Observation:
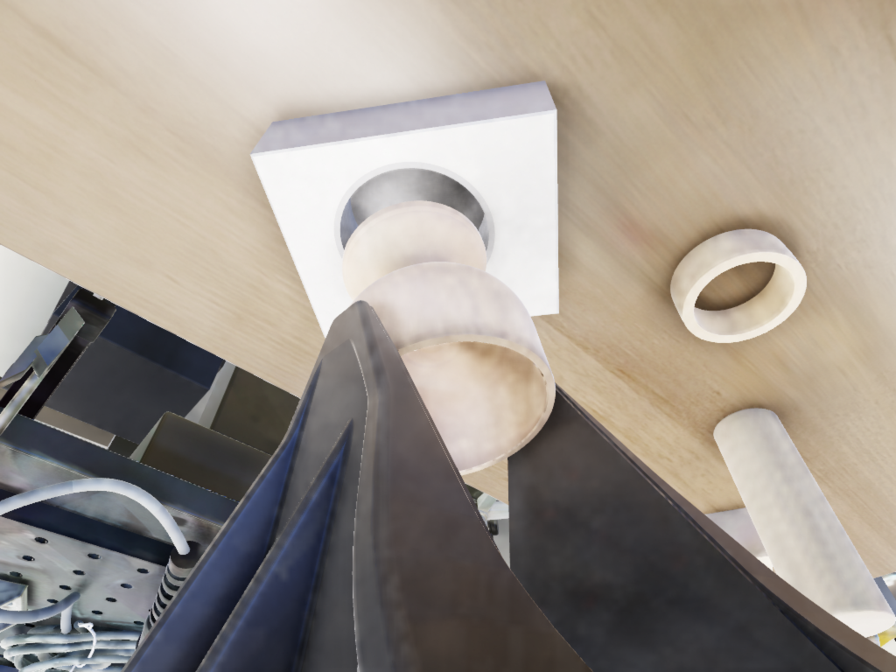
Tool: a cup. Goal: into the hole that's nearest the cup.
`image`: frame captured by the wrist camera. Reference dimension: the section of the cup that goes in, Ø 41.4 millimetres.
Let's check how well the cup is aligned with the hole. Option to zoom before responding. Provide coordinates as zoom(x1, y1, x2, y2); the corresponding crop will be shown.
zoom(210, 80, 560, 430)
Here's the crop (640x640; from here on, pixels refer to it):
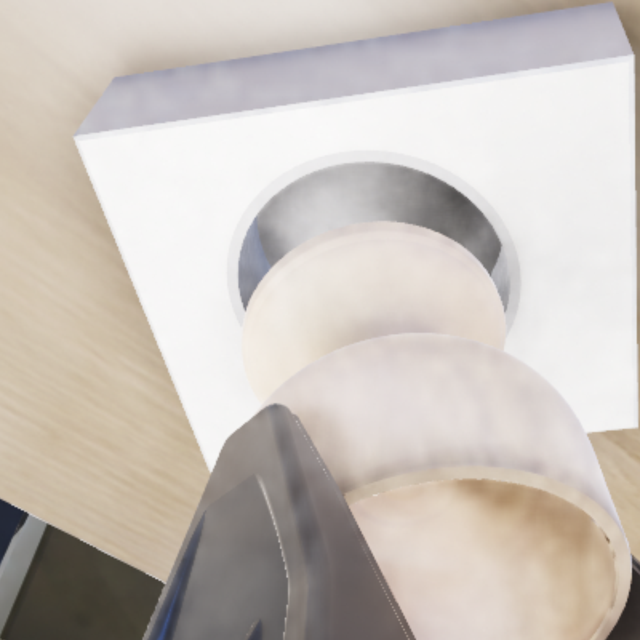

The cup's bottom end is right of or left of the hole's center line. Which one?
right

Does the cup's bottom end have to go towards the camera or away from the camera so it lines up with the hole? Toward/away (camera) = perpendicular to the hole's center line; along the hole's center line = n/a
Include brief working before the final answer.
Leading end at (374, 338), hole at (374, 289)
Gap along the axis ≈ 10.2 mm
Pushed straight in, it lands at (377, 303)
Its miss has a component of 13.1 px away from the camera
Scale that way ≈ 5.2 px/mm
Offset = 13.1 / 5.2 = 2.5 mm
Answer: towards
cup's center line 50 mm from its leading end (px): (427, 571)
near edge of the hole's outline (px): (387, 161)
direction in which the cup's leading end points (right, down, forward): [-0.17, -0.66, 0.73]
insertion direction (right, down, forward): [0.01, -0.67, 0.74]
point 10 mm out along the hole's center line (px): (370, 323)
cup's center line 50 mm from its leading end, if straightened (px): (350, 575)
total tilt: 11°
